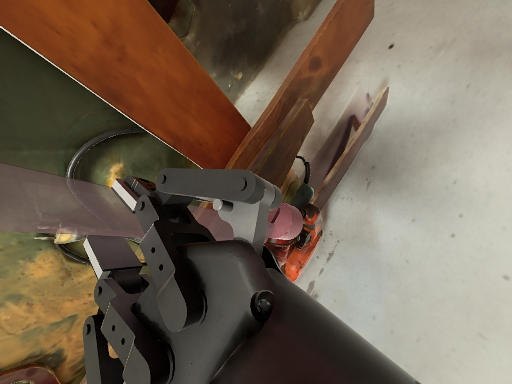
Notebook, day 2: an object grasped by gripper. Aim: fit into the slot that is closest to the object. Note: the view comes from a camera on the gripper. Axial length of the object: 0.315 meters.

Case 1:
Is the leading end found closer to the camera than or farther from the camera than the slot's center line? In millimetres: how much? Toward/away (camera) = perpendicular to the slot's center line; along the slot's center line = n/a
Farther, 2.6 mm
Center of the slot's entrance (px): [274, 219]
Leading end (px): [270, 233]
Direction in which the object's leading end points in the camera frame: [0.54, 0.23, 0.81]
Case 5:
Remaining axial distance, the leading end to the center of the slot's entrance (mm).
Unclear at this size: probably 0 to 13 mm. A closer look would help.
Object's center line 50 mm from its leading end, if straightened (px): [252, 231]
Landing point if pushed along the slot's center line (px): [270, 233]
